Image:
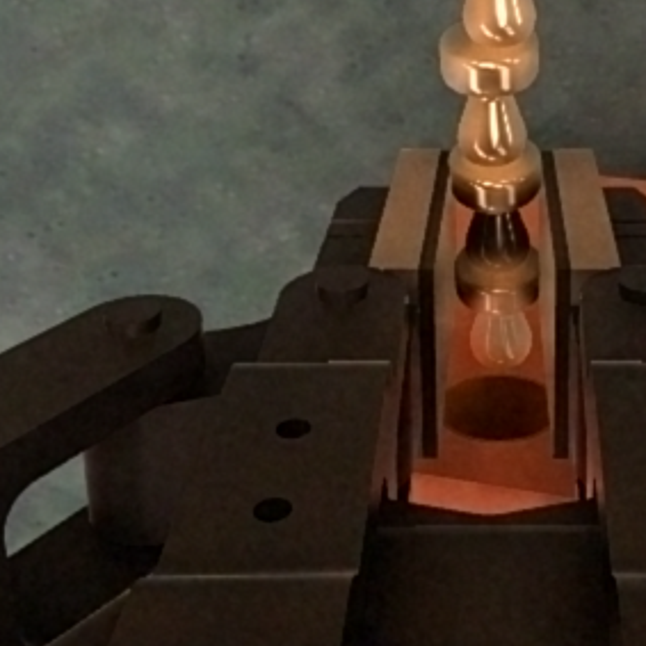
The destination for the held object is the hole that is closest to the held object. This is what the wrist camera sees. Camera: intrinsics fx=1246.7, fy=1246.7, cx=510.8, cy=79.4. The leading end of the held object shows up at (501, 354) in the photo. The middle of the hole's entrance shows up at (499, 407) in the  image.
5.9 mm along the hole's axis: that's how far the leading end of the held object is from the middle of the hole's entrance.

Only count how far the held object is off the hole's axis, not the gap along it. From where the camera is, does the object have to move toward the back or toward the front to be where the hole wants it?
front

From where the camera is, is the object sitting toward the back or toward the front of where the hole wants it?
back

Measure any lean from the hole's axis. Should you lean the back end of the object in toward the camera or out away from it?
away

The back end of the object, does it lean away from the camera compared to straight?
No

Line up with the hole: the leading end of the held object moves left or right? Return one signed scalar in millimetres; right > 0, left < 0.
0

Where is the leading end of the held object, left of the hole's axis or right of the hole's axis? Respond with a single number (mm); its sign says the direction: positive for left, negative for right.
0

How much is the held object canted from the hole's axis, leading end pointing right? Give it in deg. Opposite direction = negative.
+1

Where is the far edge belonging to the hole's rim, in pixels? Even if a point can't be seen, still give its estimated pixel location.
(499, 376)

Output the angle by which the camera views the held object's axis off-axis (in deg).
46°

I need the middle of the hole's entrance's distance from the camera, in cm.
17.3 cm

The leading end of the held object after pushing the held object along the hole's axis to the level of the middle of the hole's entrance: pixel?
(501, 392)
